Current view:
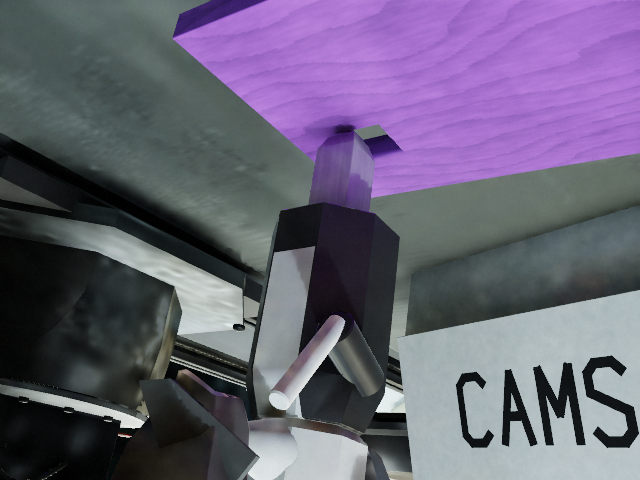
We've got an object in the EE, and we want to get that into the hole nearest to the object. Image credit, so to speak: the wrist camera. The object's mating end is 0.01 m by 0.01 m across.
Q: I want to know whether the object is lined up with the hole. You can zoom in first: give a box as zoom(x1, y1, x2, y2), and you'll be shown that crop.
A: zoom(210, 30, 450, 270)
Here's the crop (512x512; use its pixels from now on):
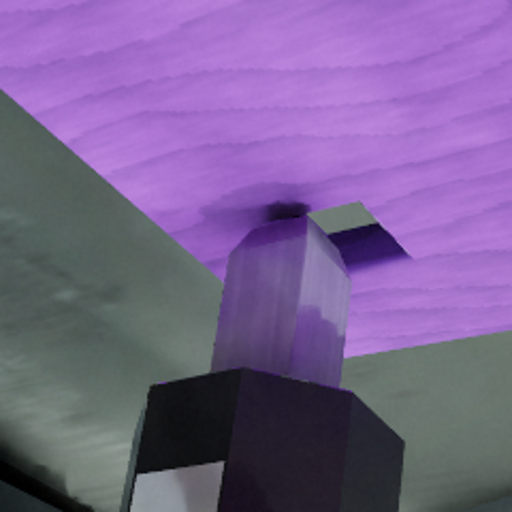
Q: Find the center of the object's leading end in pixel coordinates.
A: (295, 238)
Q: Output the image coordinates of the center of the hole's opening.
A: (338, 242)
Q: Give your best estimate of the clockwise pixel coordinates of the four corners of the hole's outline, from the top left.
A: (267, 225), (358, 204), (409, 259), (321, 277)
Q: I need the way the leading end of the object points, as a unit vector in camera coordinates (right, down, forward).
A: [0.14, -0.89, 0.43]
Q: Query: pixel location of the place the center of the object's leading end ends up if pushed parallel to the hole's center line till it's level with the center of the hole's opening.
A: (298, 218)
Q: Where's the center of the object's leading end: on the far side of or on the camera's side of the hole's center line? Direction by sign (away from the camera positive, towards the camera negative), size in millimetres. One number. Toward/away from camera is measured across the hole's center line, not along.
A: -3.8
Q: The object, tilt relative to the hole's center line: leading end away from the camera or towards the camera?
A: Away
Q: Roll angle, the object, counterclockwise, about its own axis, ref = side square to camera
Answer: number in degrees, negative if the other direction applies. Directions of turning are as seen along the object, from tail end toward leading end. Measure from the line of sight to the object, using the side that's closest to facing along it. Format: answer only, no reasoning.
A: 36
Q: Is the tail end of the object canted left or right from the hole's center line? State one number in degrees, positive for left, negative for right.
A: -1
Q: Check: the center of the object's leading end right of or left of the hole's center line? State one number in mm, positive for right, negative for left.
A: -4.8
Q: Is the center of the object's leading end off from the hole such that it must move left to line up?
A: No
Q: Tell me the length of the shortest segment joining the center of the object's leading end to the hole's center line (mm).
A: 6.1
